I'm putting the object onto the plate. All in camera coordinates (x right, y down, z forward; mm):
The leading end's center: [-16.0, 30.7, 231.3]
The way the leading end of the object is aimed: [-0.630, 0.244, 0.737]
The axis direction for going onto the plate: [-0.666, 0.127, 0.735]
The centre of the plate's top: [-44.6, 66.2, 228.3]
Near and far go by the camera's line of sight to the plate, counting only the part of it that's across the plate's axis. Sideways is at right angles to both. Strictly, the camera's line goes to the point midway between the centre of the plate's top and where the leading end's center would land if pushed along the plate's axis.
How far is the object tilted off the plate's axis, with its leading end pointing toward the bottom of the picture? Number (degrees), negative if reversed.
6
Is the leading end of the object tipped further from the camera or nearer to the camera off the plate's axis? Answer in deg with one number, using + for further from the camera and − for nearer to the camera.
3
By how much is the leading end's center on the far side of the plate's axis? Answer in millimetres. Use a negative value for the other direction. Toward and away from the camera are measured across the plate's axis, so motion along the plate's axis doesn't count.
17.0
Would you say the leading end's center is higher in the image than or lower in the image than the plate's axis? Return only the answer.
Higher
